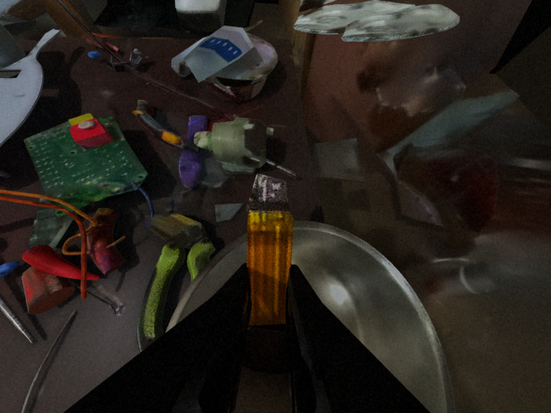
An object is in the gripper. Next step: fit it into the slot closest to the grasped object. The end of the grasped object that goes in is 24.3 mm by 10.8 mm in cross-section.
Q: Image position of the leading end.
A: (265, 318)
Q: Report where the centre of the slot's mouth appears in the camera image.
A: (272, 320)
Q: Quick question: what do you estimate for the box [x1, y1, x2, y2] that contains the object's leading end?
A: [245, 311, 285, 326]
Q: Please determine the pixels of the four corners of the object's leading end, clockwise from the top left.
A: (247, 311), (283, 312), (285, 326), (245, 325)
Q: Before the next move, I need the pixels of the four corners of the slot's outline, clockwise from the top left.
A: (252, 311), (293, 315), (295, 331), (248, 327)
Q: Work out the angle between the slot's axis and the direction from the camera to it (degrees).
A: 52
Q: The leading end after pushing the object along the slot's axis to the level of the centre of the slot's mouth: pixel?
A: (265, 326)
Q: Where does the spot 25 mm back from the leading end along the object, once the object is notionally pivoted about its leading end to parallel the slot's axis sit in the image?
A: (268, 277)
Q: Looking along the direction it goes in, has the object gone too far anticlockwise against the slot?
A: Yes
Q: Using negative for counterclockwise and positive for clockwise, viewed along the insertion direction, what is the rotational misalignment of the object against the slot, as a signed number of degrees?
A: -7°
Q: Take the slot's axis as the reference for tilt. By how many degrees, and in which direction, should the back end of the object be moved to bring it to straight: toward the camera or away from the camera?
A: 3°, away from the camera
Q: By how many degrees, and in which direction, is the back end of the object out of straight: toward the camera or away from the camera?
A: 3°, toward the camera
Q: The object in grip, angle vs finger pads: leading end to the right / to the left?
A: Left
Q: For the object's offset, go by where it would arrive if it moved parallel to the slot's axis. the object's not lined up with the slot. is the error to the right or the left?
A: to the left
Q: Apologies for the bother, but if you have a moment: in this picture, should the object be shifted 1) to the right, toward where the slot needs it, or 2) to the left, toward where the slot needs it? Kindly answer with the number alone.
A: 1
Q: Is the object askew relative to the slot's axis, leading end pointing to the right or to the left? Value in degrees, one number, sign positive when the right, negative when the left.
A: 0
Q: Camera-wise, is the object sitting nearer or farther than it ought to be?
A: nearer
